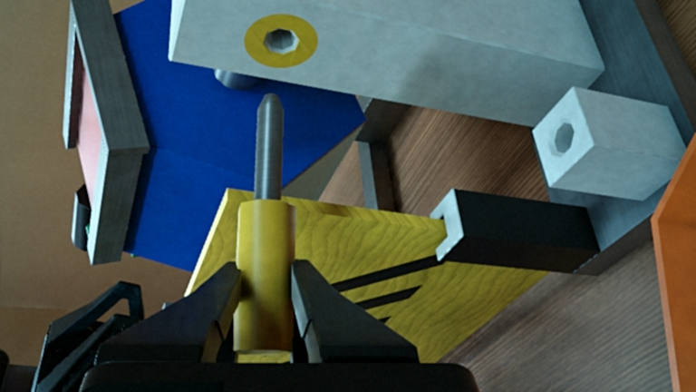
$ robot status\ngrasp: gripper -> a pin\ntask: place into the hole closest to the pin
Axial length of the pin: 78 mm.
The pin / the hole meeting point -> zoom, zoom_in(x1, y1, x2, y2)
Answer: zoom_in(150, 0, 390, 240)
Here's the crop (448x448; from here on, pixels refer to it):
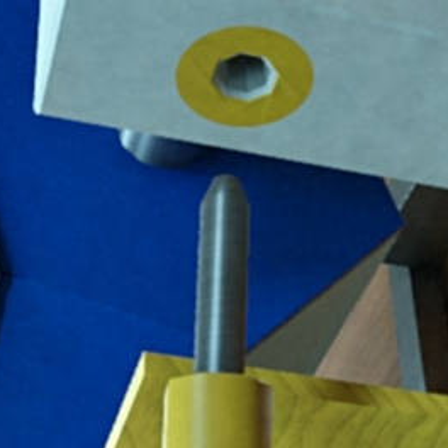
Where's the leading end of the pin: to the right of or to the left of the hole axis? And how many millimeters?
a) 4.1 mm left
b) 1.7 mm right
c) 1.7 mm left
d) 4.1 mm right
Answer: a
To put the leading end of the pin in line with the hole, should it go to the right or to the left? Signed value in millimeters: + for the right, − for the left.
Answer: +4.1
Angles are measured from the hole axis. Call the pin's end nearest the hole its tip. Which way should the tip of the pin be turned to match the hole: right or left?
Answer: Left
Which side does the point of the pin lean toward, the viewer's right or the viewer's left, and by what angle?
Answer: The viewer's right, 4°
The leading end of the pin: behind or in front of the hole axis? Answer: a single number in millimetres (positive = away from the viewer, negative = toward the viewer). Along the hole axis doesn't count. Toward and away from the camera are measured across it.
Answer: -11.4
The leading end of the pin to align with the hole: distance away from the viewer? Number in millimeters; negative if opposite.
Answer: +11.4
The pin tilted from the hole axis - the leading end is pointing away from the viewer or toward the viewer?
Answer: toward
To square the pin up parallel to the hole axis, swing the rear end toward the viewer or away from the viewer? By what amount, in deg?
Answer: 15° toward
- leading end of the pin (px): (226, 179)
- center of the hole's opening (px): (244, 78)
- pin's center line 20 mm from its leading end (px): (222, 291)
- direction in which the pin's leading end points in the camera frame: [0.00, -0.95, 0.31]
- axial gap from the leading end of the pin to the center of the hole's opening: 34.9 mm
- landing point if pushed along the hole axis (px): (220, 33)
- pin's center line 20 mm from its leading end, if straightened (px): (230, 274)
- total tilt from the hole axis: 16°
